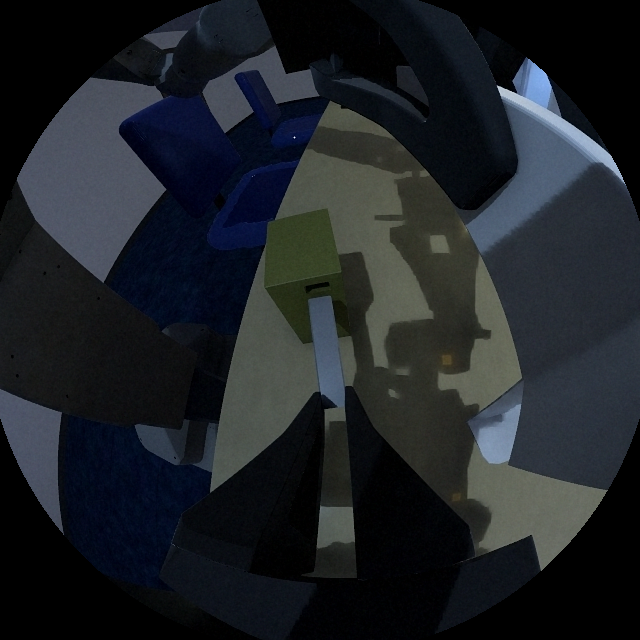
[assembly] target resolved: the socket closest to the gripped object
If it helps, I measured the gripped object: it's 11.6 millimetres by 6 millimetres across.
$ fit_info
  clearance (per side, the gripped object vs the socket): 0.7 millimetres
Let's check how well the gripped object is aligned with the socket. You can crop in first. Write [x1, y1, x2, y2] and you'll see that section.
[250, 240, 380, 370]
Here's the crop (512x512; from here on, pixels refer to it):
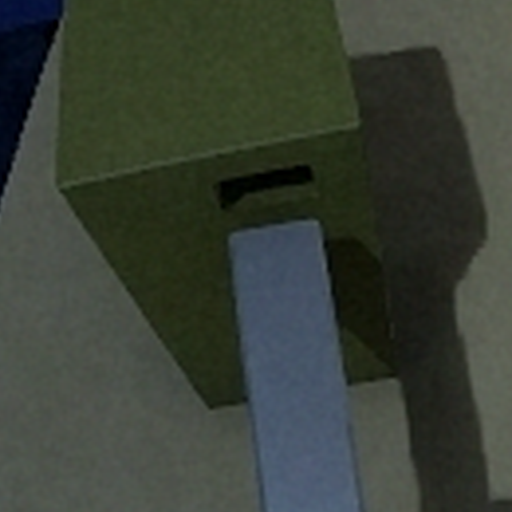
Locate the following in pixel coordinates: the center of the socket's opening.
(265, 189)
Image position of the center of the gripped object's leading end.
(275, 236)
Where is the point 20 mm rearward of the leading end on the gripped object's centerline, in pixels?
(296, 383)
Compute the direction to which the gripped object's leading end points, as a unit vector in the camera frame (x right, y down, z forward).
[-0.12, -0.91, 0.39]
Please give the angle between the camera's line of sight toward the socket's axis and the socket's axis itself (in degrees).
54
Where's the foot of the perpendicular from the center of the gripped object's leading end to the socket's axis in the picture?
(270, 225)
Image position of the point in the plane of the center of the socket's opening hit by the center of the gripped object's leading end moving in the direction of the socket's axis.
(271, 201)
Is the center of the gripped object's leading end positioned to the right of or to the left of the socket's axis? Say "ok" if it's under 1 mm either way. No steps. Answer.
ok
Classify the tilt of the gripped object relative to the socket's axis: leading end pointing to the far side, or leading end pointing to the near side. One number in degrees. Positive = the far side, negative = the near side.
-5
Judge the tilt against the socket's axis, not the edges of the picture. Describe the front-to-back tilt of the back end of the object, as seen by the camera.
Leaning away from the camera
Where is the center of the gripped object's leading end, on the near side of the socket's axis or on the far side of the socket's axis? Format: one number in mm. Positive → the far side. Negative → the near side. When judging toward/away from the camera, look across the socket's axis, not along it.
2.8
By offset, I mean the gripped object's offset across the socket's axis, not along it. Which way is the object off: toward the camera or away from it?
Away from the camera, 2.8 mm.
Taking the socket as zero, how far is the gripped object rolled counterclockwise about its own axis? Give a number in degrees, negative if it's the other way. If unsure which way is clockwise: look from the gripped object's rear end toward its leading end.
-3
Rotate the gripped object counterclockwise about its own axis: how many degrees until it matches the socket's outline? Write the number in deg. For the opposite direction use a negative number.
3
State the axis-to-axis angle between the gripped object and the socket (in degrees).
5
